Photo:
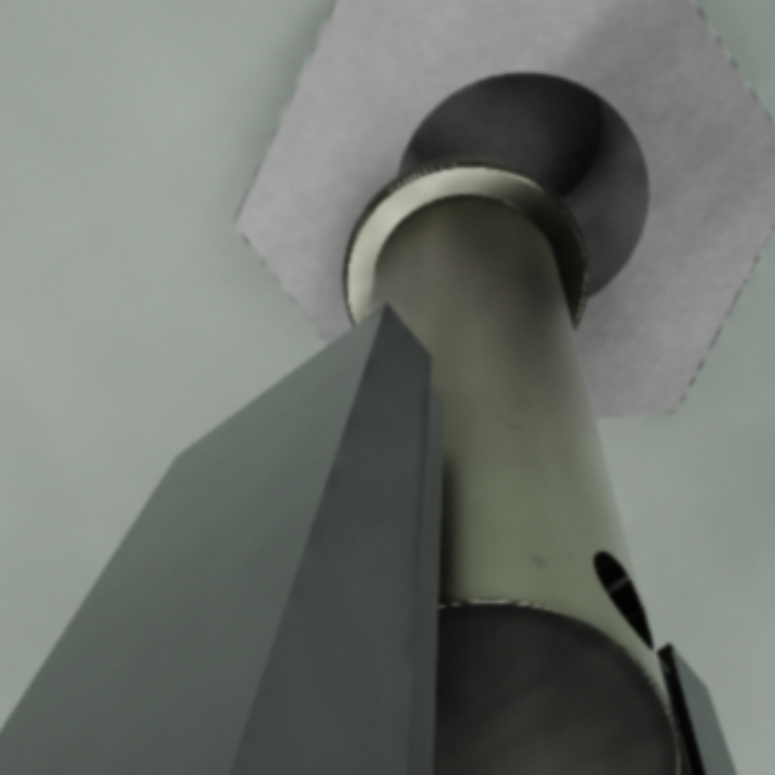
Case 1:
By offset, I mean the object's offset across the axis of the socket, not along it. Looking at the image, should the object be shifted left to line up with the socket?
No

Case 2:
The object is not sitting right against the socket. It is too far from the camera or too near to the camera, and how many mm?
Too far from the camera, by 7 mm.

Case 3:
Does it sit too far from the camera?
Yes.
